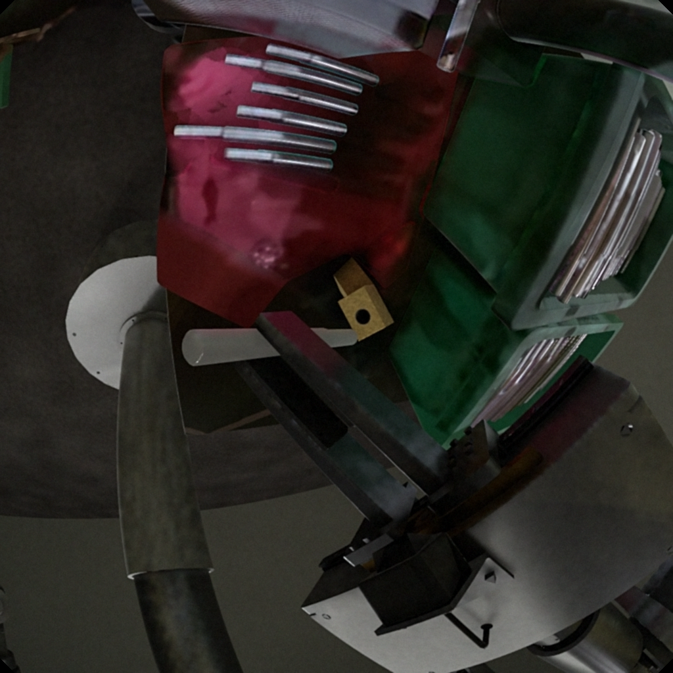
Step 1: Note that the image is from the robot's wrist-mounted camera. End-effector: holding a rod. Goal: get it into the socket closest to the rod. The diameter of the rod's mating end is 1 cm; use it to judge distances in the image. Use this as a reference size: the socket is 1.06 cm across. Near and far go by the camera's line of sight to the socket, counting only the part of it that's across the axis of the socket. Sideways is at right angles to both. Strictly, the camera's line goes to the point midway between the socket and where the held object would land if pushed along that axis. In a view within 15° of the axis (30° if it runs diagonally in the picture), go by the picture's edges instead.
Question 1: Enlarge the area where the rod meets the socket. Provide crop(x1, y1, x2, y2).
crop(330, 270, 430, 370)
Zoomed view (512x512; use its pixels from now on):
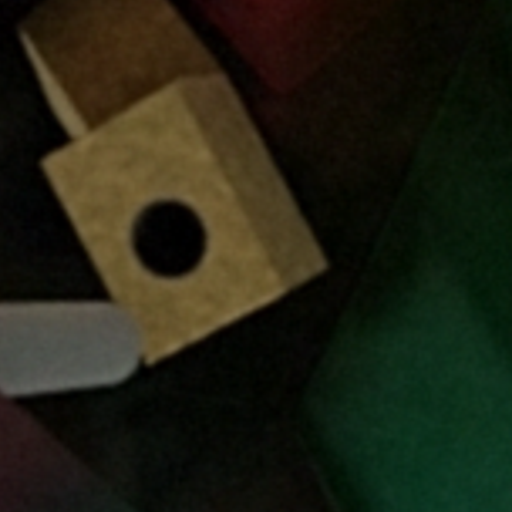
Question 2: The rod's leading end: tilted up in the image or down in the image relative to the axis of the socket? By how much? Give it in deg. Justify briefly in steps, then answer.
Leading end at [108, 343]
20 mm back along its center line: [37, 348]
If it were straight, that would be at [41, 376]
The difference has a component of 27.6 px up in the image
At about 8.81 px/mm, that's 27.6 / 8.81 = 3.1 mm
Its rear end leans asin(3.1 / 20) = 9° that way, so its leading end points down in the image
So: Down, 9 deg
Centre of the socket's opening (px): [168, 239]
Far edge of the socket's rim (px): [136, 253]
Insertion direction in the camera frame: [0.42, -0.19, 0.89]
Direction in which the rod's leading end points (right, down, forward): [0.44, -0.03, 0.90]
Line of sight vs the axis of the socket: 22 deg
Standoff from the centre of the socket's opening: 25.9 mm
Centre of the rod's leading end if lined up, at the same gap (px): [95, 266]
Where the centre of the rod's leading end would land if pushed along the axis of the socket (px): [179, 308]
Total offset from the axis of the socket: 9.7 mm
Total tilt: 9 deg
